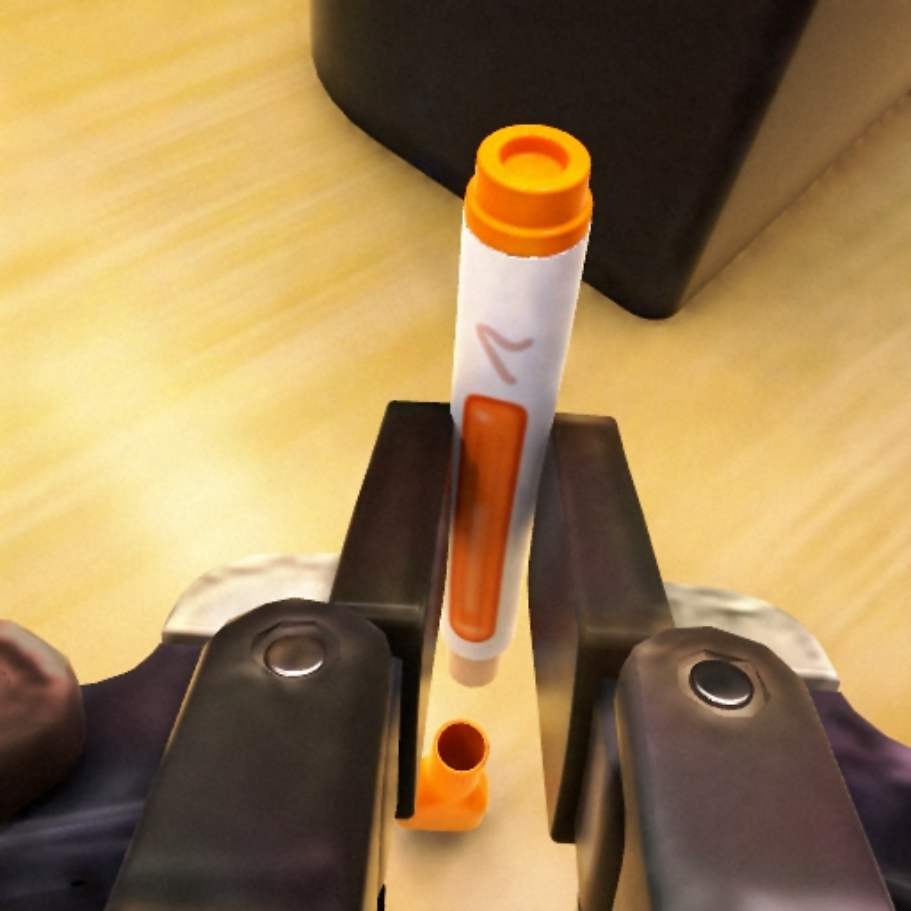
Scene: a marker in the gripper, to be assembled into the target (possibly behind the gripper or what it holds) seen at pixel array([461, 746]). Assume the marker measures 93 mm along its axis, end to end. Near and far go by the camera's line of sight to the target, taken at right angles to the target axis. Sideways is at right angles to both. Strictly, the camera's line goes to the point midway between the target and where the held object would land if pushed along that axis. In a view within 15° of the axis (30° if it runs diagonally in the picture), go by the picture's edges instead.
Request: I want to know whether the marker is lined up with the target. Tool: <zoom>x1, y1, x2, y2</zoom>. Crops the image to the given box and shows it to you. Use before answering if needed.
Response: <zoom>300, 550, 590, 840</zoom>
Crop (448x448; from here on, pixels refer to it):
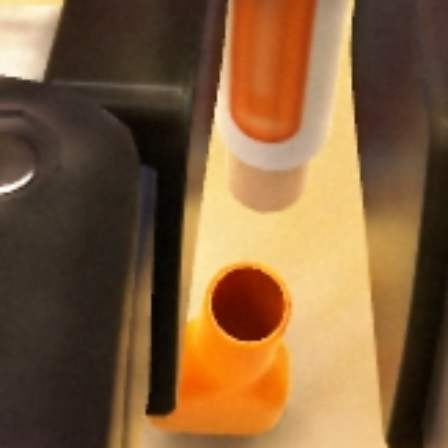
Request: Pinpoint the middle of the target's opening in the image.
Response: x=248, y=304
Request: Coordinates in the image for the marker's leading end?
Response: x=262, y=207
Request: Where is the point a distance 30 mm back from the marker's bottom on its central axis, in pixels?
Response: x=282, y=52
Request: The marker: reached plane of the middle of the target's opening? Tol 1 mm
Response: no
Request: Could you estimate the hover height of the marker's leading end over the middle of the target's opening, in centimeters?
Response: 3.53 cm
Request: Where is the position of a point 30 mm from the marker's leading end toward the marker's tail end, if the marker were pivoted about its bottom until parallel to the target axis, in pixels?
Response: x=309, y=75
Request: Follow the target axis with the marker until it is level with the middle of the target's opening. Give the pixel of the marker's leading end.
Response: x=224, y=314
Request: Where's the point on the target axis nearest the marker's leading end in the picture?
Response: x=290, y=195
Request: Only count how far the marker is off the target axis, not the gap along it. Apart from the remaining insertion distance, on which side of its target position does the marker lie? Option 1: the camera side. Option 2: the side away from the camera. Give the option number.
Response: 1
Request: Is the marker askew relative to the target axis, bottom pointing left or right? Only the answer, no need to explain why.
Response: right
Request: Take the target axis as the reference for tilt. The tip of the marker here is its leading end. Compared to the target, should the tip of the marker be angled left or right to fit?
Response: Left.
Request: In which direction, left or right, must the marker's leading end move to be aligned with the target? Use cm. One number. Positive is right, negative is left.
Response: 0.22
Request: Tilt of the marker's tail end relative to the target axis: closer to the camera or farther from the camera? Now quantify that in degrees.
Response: farther, 2°
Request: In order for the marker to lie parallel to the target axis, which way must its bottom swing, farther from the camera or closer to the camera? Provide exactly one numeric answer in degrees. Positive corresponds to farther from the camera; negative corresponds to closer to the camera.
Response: 2
